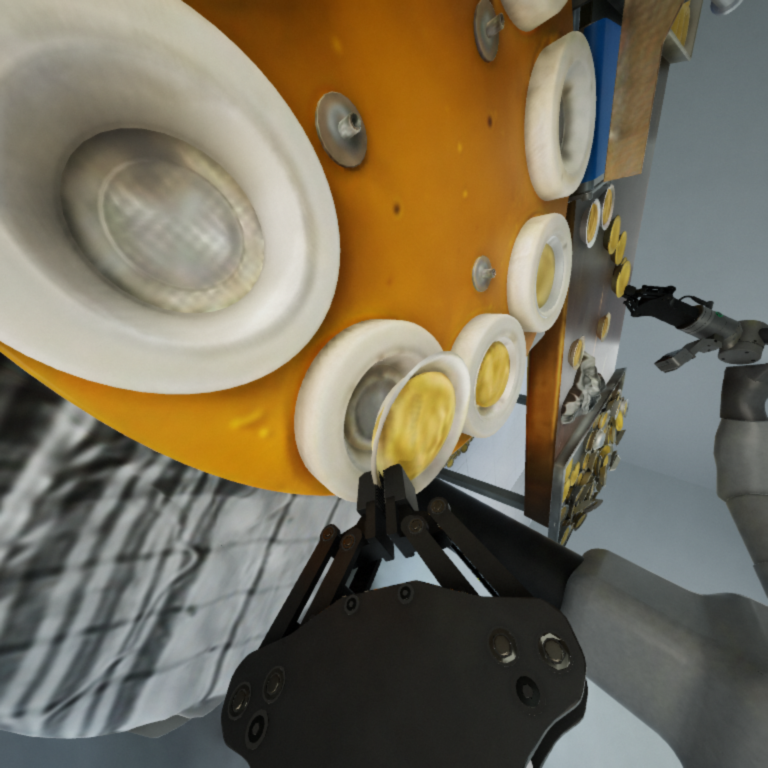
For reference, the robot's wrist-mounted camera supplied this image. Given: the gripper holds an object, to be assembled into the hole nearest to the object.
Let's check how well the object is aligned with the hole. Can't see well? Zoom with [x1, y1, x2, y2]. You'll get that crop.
[260, 270, 490, 500]
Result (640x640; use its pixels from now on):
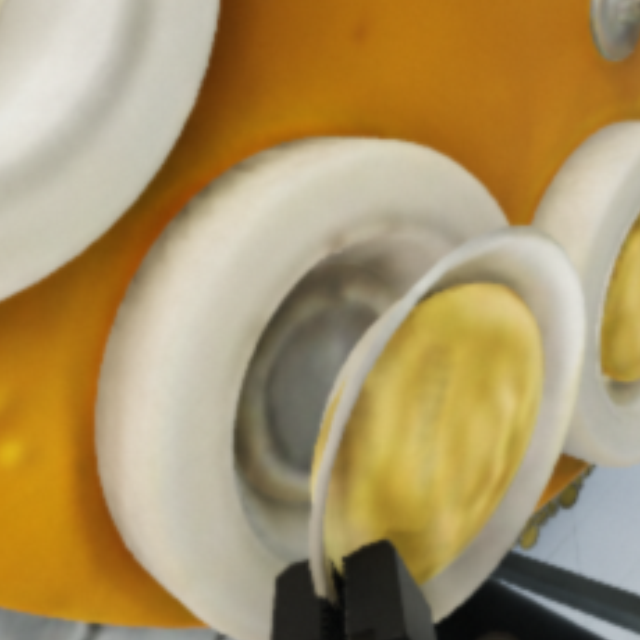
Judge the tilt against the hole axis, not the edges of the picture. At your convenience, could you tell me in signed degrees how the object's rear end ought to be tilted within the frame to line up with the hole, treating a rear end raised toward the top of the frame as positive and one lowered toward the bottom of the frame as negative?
+4°
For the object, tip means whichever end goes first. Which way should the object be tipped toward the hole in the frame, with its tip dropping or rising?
dropping
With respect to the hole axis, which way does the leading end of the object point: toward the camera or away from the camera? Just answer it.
toward
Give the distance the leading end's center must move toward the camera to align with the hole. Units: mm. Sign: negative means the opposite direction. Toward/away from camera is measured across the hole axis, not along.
-6.6
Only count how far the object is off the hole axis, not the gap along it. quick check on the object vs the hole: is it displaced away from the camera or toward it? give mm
toward the camera, 6.6 mm
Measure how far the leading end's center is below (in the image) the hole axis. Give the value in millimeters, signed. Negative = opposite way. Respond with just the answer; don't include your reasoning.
-1.1
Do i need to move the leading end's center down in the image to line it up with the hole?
yes
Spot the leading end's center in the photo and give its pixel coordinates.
[407, 410]
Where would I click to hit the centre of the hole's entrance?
[378, 404]
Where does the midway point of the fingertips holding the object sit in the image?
[353, 549]
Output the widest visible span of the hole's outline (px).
354 px
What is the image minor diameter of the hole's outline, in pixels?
232 px
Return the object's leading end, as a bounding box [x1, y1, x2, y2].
[310, 281, 487, 533]
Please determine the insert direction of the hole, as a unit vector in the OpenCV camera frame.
[-0.68, -0.21, 0.71]
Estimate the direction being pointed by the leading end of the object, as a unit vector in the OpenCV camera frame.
[-0.71, -0.30, 0.64]
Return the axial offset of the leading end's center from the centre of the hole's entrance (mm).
12.6 mm
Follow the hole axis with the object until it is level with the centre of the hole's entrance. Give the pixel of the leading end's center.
[360, 391]
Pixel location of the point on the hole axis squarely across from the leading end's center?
[426, 423]
